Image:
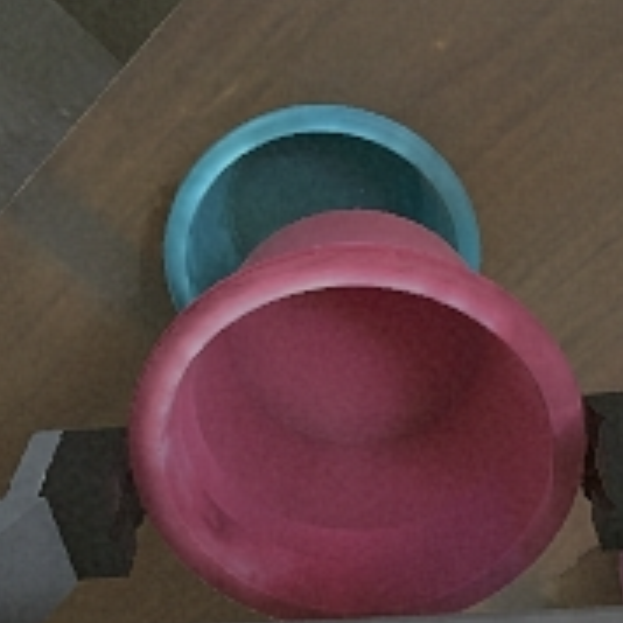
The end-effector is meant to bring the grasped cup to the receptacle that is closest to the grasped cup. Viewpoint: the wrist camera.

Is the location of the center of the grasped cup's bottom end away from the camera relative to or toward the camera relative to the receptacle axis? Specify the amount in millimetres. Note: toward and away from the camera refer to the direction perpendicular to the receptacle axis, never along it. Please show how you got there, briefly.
Leading end at (353, 333), receptacle at (320, 267)
Gap along the axis ≈ 37.1 mm
Pushed straight in, it lands at (352, 263)
Its miss has a component of 4.9 px toward the camera
Scale that way ≈ 3.95 px/mm
Offset = 4.9 / 3.95 = 1.2 mm
So: 1.2 mm toward
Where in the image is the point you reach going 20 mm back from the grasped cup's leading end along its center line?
(353, 382)
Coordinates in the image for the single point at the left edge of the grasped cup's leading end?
(222, 328)
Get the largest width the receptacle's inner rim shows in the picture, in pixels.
272
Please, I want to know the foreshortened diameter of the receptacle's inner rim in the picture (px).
253
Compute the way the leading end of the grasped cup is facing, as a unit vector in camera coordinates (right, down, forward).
[0.06, -0.46, 0.89]
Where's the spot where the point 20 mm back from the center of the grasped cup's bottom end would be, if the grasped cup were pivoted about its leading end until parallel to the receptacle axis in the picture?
(353, 382)
